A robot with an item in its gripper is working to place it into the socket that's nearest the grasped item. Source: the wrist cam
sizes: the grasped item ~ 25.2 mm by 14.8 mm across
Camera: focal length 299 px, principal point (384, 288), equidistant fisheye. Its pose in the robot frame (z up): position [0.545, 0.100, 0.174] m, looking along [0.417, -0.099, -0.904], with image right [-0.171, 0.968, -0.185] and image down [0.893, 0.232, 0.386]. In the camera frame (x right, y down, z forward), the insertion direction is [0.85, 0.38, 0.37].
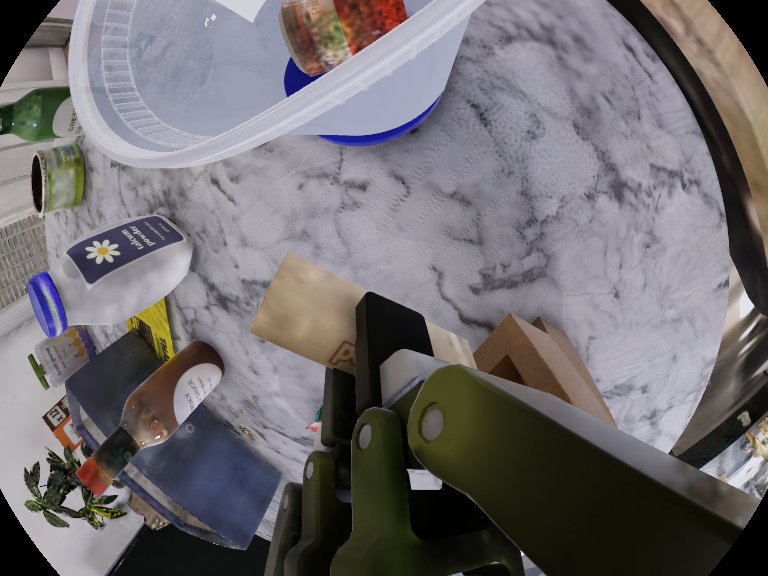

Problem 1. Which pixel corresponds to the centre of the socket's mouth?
(506, 389)
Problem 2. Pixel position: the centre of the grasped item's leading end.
(462, 375)
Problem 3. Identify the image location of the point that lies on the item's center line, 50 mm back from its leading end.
(342, 323)
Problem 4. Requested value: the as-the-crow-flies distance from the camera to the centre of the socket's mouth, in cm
14.4 cm
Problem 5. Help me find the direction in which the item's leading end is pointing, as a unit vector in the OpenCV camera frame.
[0.84, 0.43, 0.31]
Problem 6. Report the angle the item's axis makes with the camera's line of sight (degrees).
51 deg
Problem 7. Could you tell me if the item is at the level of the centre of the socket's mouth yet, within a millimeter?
no
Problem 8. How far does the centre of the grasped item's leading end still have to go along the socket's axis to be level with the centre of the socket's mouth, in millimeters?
35 mm
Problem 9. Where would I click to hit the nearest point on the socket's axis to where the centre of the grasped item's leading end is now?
(452, 373)
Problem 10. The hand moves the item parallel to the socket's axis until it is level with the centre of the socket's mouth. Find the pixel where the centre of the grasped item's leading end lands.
(516, 390)
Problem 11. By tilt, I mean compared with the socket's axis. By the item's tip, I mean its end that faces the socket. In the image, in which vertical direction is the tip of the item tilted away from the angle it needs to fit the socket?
Down
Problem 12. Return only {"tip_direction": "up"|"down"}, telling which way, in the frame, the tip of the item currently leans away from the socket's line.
{"tip_direction": "down"}
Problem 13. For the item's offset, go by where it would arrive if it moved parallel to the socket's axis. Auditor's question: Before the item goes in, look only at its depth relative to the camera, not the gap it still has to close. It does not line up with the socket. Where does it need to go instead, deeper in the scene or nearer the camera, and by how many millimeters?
Deeper in the scene, 6 mm
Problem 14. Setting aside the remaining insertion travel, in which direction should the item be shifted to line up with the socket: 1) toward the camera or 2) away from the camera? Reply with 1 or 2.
2
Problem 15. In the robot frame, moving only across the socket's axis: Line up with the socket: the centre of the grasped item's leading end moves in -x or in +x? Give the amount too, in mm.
+x, 3 mm
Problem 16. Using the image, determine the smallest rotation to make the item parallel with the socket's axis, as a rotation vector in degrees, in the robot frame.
[-4, 2, 1]
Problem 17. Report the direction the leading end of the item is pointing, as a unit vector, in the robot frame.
[0.37, 0.89, -0.27]
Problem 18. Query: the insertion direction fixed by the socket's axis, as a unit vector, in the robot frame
[0.35, 0.87, -0.34]
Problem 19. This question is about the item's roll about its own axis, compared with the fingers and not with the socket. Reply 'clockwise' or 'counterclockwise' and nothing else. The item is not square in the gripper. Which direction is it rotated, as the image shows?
counterclockwise
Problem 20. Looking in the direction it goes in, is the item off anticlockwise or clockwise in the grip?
anticlockwise
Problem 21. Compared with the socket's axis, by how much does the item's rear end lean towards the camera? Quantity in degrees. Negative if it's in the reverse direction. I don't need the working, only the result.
-3
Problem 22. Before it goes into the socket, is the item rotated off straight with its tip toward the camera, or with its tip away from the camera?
It's rotated with its tip toward the camera.
